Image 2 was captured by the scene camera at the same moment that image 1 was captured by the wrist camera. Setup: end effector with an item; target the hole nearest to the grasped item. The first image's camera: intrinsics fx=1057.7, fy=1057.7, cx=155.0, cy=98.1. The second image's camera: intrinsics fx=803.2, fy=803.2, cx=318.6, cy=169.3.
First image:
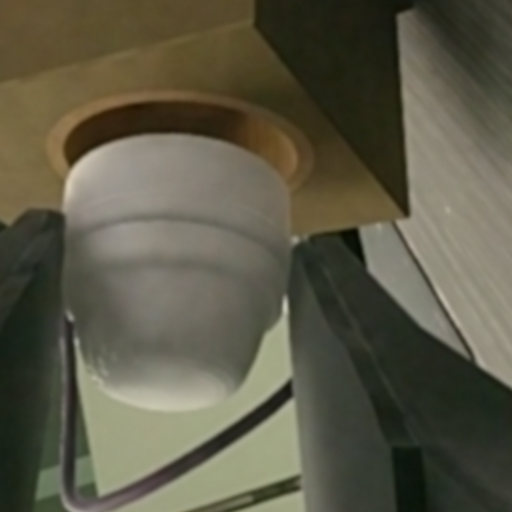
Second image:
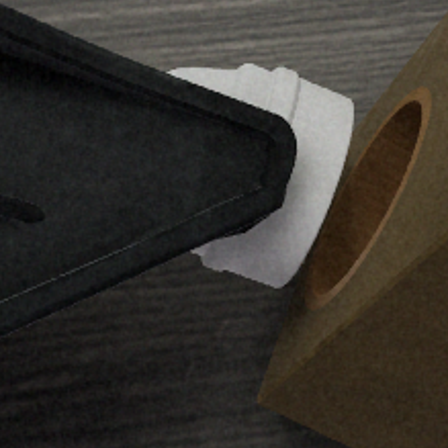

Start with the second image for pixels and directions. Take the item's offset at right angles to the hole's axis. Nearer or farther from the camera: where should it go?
farther
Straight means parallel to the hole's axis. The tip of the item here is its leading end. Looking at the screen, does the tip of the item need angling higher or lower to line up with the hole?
Lower
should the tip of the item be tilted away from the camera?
no
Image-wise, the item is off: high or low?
Low
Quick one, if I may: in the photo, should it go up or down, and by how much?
Up, 3 mm
